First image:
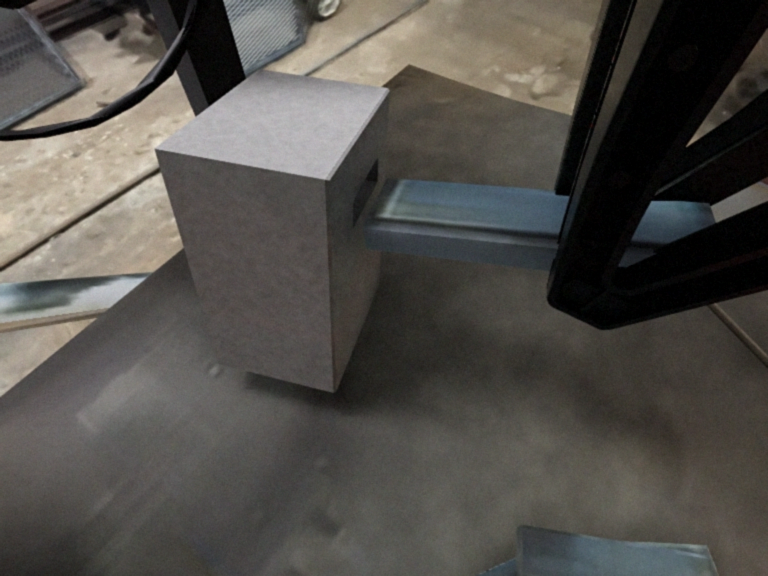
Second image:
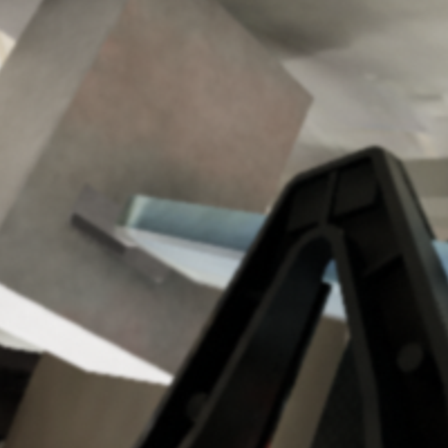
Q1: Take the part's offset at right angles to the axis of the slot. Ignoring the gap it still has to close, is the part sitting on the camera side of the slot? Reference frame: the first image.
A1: Yes

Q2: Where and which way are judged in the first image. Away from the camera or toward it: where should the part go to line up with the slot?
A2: Away from it

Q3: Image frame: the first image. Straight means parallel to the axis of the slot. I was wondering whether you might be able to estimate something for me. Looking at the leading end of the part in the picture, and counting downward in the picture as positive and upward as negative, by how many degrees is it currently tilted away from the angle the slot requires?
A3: +5°

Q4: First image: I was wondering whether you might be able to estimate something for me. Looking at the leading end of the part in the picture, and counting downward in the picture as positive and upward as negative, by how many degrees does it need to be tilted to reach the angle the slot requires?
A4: -5°

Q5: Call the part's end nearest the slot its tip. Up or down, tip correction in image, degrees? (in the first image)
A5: Up 5°

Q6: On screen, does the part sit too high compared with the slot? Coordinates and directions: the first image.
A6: No

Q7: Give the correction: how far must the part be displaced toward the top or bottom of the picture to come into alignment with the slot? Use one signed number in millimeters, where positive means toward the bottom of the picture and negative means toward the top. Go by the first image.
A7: -3.8 mm

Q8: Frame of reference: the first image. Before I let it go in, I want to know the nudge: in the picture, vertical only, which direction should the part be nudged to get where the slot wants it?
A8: Up

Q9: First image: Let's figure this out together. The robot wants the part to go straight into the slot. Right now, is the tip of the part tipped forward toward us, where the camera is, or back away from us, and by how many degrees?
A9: Back away from us, 6 degrees.

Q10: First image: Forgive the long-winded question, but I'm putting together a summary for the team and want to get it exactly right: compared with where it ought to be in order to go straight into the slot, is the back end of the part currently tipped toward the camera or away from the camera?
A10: Toward
